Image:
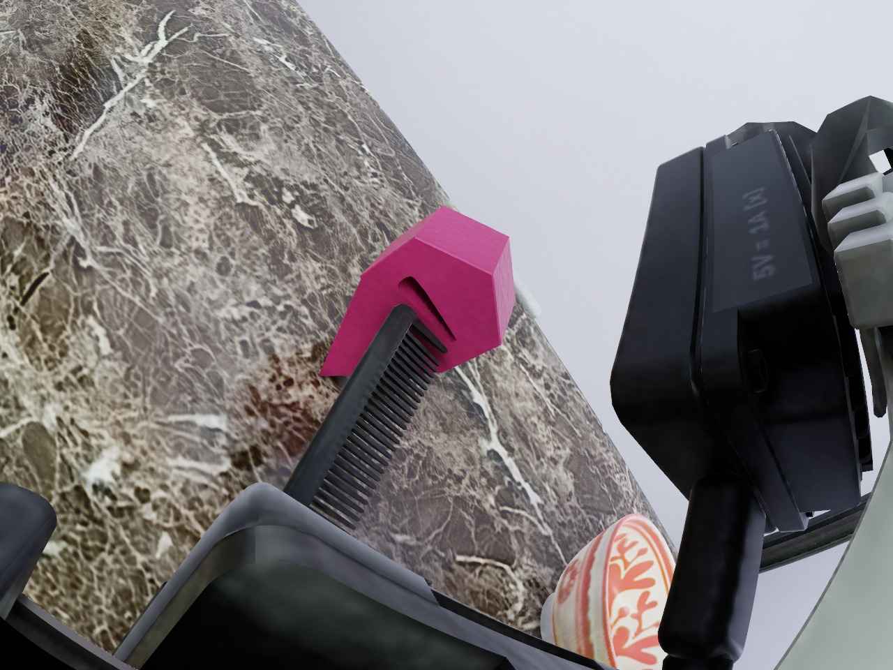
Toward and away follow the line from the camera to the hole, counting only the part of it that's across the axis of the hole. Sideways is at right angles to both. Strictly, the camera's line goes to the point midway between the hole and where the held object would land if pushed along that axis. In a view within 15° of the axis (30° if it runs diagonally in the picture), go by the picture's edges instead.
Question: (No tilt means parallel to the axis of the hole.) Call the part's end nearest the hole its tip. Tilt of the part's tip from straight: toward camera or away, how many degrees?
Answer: Toward, 13°
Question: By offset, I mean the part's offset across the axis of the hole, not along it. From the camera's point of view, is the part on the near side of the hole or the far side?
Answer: The far side.
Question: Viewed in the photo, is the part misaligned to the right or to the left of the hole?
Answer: Right
